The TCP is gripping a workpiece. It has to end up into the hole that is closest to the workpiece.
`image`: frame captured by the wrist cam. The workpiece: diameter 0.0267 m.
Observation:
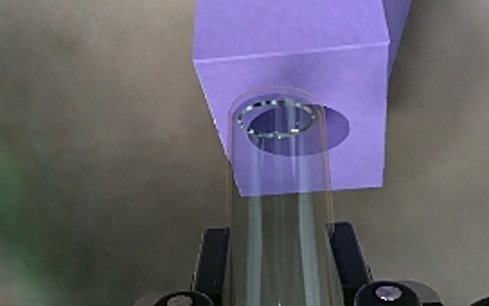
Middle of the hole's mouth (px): (298, 131)
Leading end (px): (276, 106)
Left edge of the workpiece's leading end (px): (230, 108)
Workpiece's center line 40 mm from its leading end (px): (280, 255)
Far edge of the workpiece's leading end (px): (278, 126)
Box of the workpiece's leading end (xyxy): [230, 83, 322, 126]
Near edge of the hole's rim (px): (297, 103)
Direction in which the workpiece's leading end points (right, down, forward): [0.00, -0.81, 0.58]
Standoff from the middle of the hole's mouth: 1.2 mm
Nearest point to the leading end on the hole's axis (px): (298, 135)
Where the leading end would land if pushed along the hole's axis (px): (275, 102)
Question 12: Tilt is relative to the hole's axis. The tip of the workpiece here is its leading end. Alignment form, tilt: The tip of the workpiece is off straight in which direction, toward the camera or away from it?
The tip is off straight by 5° toward the camera.
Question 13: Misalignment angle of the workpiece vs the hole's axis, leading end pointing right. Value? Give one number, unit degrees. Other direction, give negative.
1
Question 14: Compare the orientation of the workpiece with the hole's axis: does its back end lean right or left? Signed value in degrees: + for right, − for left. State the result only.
-1
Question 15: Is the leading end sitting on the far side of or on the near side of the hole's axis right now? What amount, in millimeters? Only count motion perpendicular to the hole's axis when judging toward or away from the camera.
Near side, 16.6 mm
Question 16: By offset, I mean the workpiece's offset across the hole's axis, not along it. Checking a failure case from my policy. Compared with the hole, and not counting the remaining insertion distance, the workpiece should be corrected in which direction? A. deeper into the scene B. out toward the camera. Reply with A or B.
A
